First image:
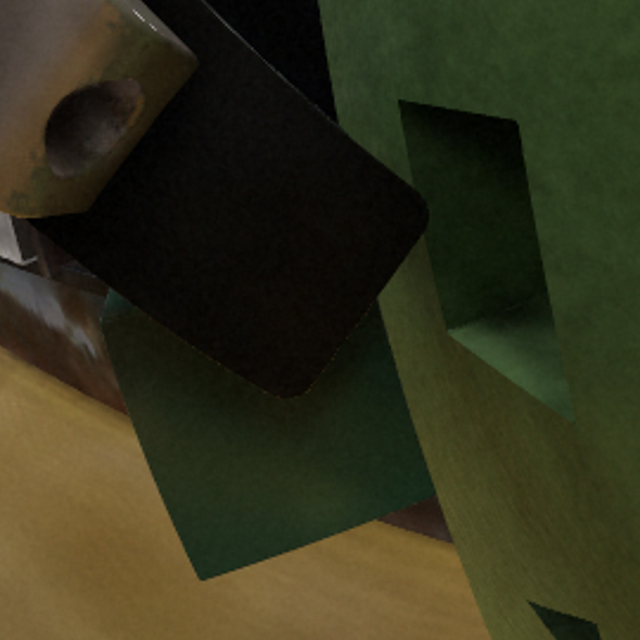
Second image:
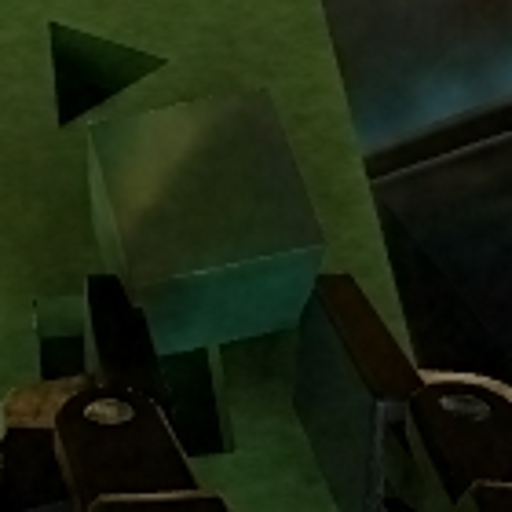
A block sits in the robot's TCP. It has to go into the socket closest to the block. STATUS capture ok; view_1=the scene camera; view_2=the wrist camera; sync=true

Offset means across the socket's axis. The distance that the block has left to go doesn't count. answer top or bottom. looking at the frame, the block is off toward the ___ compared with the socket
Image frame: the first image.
bottom

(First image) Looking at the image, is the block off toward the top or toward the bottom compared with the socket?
It's off toward the bottom of the image.

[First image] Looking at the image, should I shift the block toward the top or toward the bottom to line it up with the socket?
Shift it toward the top of the image.

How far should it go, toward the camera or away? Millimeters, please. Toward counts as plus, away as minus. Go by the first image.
+13.9 mm

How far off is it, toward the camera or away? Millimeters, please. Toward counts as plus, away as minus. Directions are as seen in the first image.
-13.9 mm
